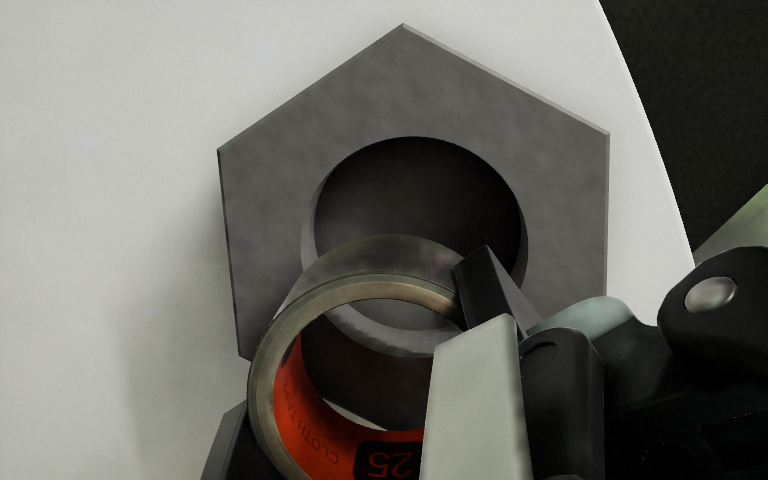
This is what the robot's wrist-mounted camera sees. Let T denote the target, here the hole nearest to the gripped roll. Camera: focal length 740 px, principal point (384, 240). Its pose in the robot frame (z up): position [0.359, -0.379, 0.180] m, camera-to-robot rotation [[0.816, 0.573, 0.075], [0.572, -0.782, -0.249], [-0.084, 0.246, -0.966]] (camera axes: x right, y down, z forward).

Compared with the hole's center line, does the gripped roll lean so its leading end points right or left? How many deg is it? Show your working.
Leading end at (392, 345)
20 mm back along its center line: (385, 389)
If it were straight, that would be at (384, 390)
The difference has a component of 1.1 px right
At about 5.82 px/mm, that's 1.1 / 5.82 = 0.2 mm
Its tail end leans asin(0.2 / 20) = 1° that way, so its leading end points left
Answer: Left, 1 degree

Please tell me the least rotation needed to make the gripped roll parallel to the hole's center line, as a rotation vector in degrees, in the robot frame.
[1, 0, 0]

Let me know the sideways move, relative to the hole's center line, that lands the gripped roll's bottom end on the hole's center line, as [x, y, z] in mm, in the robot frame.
[-7.0, 16.0, 0.0]

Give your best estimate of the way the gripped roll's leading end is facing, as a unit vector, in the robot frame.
[0.00, -0.01, -1.00]

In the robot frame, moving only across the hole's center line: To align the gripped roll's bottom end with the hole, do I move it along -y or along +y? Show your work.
Move right ≈ 0.6 mm, along [0.90, 0.43, 0.00]
Move to the far side ≈ -17.5 mm, along [0.43, -0.90, 0.00]
y: 0.6 × 0.43 + -17.5 × -0.9 = 16.0 mm
Answer: +y

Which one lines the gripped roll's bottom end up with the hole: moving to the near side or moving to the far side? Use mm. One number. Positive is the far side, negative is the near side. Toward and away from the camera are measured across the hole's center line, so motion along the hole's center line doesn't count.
-17.5

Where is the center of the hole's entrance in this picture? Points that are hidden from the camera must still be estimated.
(413, 251)

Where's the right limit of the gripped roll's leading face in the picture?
(507, 366)

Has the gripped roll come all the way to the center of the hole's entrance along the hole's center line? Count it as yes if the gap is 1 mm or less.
No

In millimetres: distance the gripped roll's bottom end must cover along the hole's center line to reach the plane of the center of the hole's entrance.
8.6 mm

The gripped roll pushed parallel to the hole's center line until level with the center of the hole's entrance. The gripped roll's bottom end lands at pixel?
(395, 330)

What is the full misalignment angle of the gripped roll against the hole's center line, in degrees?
1 degree
